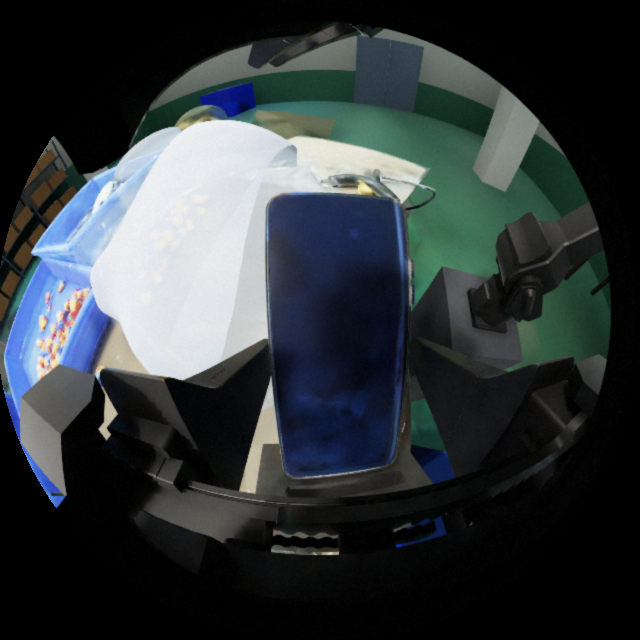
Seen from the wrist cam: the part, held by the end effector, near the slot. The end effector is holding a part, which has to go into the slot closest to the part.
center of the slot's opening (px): (347, 487)
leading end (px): (341, 471)
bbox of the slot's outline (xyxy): [285, 469, 407, 501]
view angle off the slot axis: 40°
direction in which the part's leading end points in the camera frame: [0.03, 0.99, 0.12]
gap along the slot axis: 5 mm
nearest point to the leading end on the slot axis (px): (347, 482)
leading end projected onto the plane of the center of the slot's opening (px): (341, 477)
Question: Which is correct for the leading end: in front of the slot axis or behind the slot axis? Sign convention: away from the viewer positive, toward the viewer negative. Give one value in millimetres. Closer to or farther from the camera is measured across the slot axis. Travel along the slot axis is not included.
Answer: 10
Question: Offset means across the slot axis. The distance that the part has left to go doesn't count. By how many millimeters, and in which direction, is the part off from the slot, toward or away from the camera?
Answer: 10 mm away from the camera
